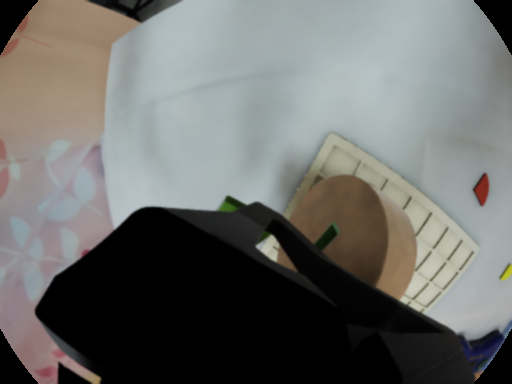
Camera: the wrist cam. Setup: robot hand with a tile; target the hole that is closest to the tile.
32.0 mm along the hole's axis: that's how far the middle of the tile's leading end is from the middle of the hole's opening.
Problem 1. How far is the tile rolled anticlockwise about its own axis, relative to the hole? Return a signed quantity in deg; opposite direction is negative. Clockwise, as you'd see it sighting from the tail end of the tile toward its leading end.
-15
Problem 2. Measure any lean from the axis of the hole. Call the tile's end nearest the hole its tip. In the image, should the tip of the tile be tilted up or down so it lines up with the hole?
up
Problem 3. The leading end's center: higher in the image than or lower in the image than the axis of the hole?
Lower
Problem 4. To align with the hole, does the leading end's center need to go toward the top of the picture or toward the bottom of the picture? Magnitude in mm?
2.6 mm up
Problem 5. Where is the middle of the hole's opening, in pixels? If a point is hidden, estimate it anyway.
(317, 247)
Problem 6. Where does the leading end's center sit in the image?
(263, 237)
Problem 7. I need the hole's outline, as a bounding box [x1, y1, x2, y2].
[300, 224, 337, 268]
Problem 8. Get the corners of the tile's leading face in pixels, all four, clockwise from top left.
(249, 244), (280, 221), (279, 228), (248, 251)
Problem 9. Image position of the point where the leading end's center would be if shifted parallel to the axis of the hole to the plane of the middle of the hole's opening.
(315, 252)
